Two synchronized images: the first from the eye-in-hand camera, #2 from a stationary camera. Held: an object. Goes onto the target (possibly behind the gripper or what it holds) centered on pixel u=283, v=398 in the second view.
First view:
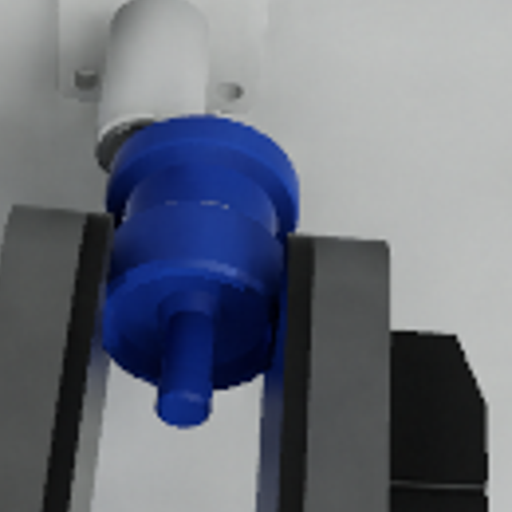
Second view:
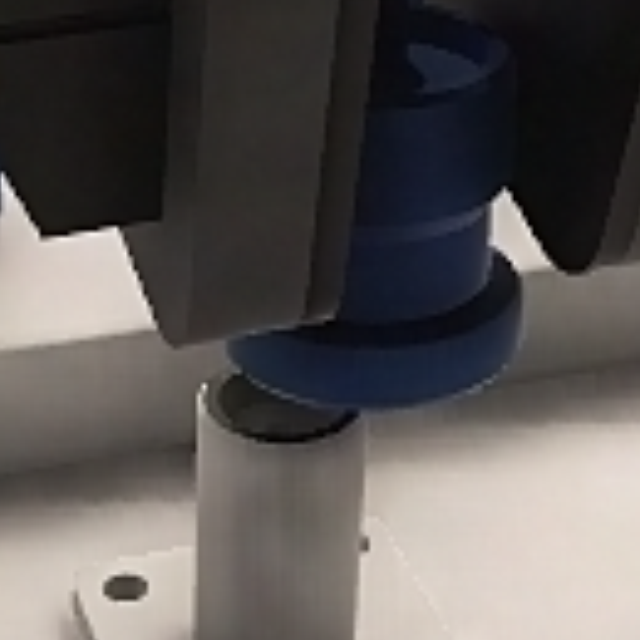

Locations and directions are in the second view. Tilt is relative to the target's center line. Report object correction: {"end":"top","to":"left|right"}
{"end":"top","to":"right"}

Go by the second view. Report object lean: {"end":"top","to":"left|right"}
{"end":"top","to":"left"}

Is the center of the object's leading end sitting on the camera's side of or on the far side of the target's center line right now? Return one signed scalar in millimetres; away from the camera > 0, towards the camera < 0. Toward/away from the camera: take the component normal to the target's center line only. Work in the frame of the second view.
1.4

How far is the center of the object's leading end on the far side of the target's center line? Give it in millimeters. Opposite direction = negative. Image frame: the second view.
1.4

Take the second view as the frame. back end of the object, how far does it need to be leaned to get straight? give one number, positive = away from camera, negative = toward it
-4°

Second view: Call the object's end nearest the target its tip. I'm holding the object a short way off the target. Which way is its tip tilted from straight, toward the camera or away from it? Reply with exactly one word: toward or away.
toward
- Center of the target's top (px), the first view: (147, 155)
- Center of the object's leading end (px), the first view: (203, 185)
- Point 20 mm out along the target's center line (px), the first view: (127, 363)
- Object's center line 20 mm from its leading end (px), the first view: (185, 384)
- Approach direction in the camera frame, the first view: [0.00, -0.67, 0.75]
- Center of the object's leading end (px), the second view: (373, 340)
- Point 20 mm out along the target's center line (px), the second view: (296, 20)
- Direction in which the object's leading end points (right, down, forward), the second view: [-0.02, 0.91, 0.41]
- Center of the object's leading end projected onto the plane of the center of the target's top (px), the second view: (370, 385)
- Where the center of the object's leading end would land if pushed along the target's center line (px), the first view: (205, 161)
